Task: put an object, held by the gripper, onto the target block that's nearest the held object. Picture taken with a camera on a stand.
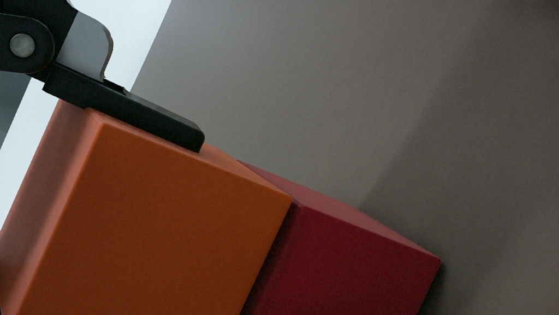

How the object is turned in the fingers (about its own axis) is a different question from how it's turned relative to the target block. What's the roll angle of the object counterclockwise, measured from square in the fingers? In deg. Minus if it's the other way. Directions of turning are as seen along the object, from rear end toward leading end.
1
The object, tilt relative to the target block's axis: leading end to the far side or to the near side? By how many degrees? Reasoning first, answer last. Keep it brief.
If it were straight, the object would be seen about 65° from end-on
It's seen about 62° from end-on
Its rear end leans 65 - 62 = 3° to the near side, so its leading end points to the far side
Answer: Far side, 3°
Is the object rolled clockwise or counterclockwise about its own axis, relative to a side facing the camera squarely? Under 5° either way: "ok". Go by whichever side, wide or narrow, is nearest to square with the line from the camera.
Clockwise
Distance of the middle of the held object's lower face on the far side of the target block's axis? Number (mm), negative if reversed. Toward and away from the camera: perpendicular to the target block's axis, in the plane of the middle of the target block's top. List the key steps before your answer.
Leading end at [215, 251], target block at [227, 259]
Gap along the axis ≈ 2.7 mm
Pushed straight on, it lands at [223, 254]
Its miss has a component of 4.7 px to the far side
Scale that way ≈ 1.63 px/mm
Offset = 4.7 / 1.63 = 2.9 mm
Answer: 2.9
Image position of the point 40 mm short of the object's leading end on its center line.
[75, 208]
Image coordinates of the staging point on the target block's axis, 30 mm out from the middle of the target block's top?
[124, 226]
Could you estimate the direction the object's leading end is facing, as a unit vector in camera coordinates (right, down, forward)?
[0.79, 0.34, 0.51]
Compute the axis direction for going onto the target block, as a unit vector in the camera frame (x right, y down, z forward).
[0.81, 0.34, 0.47]
